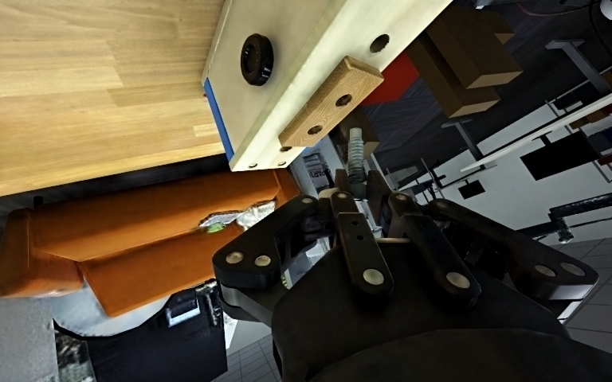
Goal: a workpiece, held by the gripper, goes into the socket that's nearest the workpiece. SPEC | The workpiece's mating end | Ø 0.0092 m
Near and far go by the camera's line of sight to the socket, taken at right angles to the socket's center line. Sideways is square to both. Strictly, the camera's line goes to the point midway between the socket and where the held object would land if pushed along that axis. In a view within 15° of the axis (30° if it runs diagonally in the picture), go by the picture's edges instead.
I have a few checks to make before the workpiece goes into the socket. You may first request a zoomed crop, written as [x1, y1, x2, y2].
[300, 70, 410, 180]
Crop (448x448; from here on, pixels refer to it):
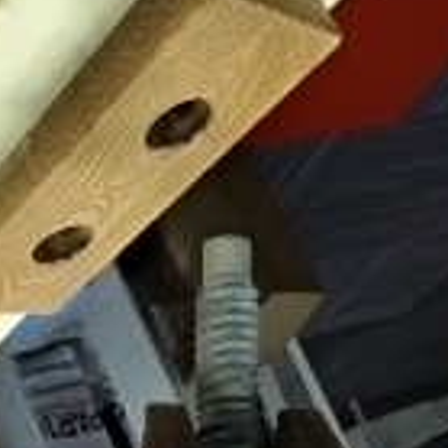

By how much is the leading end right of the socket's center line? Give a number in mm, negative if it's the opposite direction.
-1.8

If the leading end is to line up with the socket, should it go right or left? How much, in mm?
right, 1.8 mm

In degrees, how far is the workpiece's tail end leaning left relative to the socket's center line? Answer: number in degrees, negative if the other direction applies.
23.6

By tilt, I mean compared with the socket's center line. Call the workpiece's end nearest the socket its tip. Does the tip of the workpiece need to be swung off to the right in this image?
No.

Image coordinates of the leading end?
x=226, y=244

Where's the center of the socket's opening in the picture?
x=178, y=126

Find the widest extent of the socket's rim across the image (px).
74 px

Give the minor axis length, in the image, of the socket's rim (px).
36 px

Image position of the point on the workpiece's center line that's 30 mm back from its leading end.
x=227, y=405

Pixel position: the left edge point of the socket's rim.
x=147, y=145

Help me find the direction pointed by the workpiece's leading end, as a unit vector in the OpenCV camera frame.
[0.03, -0.98, 0.18]

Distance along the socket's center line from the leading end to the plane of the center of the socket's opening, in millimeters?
25.1 mm

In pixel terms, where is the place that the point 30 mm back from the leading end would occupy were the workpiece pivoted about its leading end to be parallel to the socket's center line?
x=299, y=389

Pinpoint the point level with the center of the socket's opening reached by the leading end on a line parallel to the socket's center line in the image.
x=169, y=131
